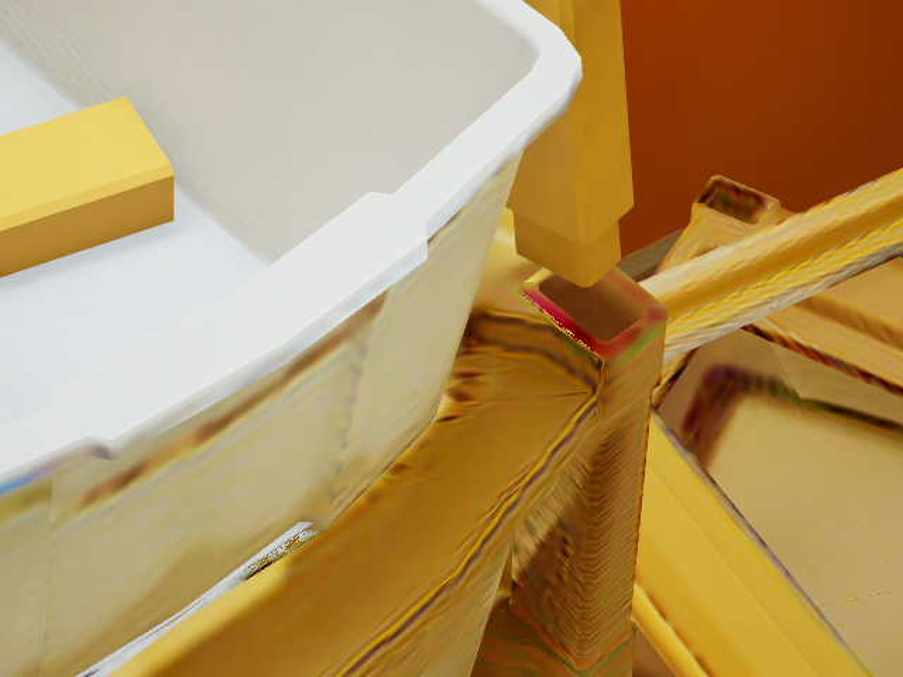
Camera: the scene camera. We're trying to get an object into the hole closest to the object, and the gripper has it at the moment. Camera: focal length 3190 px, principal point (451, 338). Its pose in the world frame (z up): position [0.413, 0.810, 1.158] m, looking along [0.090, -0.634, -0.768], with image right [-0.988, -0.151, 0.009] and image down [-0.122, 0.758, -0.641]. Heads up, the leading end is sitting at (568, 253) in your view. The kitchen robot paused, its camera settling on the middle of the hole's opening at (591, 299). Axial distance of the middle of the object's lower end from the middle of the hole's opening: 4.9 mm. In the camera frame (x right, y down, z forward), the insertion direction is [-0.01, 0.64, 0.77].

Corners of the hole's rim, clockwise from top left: (533, 287), (580, 254), (650, 312), (604, 345)
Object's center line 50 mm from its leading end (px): (555, 112)
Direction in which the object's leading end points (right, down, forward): [0.09, 0.71, 0.70]
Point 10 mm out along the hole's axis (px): (593, 275)
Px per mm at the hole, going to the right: 3.8
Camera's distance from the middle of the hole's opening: 85.1 cm
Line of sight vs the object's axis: 47 degrees
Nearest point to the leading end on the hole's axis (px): (592, 287)
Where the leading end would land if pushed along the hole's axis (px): (567, 265)
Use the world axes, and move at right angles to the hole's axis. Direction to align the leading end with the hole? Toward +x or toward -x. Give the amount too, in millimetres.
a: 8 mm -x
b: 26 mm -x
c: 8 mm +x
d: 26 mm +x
a
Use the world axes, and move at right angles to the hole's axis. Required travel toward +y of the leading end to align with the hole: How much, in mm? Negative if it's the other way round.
11
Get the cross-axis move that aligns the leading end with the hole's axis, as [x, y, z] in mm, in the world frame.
[-8.0, 10.9, 0.0]
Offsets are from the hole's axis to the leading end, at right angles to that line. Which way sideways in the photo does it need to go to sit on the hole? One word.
right
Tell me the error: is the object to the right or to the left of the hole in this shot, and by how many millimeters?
To the left, 7 millimeters
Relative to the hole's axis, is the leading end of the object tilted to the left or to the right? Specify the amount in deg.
Right, 6 degrees
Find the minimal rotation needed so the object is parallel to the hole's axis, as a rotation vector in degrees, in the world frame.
[-4, -7, 0]
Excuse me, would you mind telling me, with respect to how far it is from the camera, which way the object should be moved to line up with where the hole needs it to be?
Nearer the camera
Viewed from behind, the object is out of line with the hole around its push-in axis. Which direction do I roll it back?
Clockwise
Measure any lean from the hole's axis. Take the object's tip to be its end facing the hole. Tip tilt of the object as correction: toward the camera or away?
As correction, the tip should be tilted 5° away from the camera.
